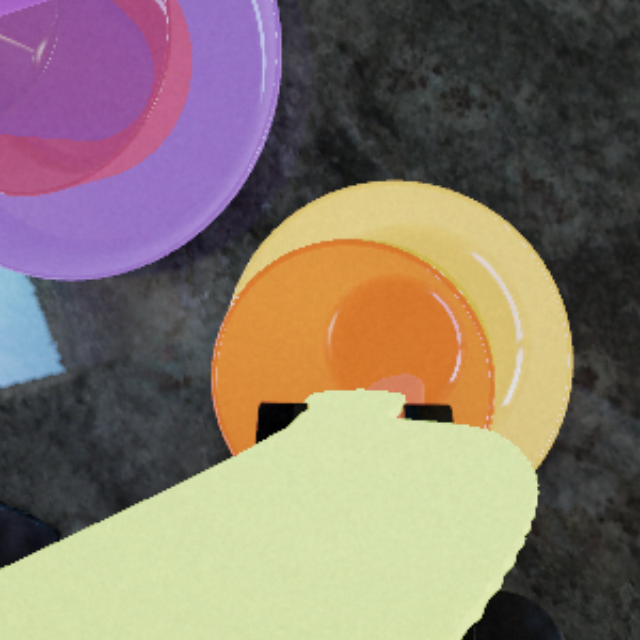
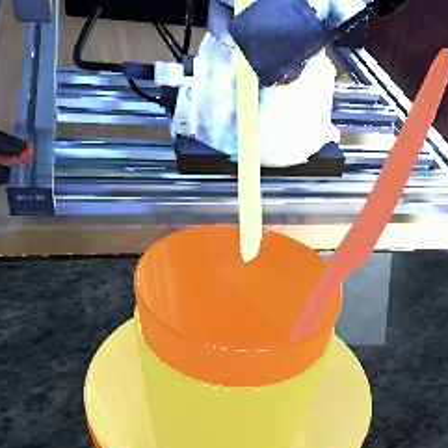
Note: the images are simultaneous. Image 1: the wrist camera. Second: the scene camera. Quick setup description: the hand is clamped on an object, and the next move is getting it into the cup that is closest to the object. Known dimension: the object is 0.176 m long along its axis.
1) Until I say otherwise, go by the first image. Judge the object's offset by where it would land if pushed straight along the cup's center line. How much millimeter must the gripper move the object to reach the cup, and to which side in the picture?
4.5 mm to the left
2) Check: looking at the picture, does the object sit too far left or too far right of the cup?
Too far right
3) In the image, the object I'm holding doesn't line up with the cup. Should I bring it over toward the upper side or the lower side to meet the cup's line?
upper
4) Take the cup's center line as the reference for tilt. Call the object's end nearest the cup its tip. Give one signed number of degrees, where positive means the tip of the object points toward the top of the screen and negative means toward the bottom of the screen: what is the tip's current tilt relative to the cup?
-8.8
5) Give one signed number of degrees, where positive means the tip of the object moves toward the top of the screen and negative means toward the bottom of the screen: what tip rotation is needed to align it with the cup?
8.8
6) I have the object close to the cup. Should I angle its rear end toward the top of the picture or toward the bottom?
Bottom
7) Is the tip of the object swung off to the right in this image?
No.
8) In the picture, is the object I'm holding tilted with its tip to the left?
Yes
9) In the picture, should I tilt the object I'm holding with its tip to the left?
No
